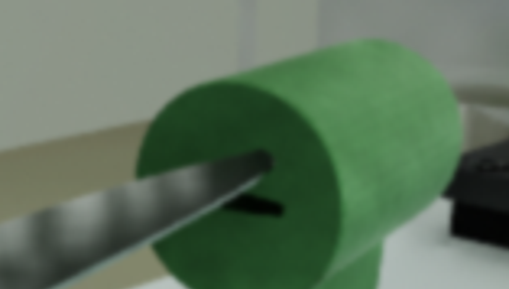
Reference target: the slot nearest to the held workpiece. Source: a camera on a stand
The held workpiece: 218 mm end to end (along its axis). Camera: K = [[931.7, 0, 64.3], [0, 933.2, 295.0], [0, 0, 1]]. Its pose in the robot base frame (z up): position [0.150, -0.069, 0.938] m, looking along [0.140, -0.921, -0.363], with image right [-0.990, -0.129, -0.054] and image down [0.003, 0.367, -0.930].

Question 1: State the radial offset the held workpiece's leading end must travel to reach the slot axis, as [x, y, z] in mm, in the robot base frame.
[9.5, -5.9, -10.7]
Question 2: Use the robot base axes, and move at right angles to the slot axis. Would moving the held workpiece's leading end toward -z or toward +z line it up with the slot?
-z
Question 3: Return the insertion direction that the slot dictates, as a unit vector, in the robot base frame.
[-0.52, -0.85, 0.00]
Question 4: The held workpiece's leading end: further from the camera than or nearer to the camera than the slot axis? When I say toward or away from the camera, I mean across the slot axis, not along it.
nearer
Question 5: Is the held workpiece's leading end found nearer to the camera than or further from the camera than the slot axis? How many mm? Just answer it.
nearer, 15.0 mm
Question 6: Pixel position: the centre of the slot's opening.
(230, 200)
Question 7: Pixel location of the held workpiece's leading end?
(266, 152)
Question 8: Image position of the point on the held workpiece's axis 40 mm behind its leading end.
(75, 235)
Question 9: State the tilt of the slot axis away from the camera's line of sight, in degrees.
33.1°
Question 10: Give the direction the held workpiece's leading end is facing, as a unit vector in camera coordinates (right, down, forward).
[0.65, -0.32, 0.69]
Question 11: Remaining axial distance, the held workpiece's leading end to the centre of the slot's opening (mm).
10.3 mm
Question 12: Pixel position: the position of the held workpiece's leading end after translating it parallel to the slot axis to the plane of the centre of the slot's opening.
(300, 137)
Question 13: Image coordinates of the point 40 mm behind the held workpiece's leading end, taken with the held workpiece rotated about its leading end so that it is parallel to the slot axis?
(83, 232)
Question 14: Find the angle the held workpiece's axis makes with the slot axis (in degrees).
1.7°
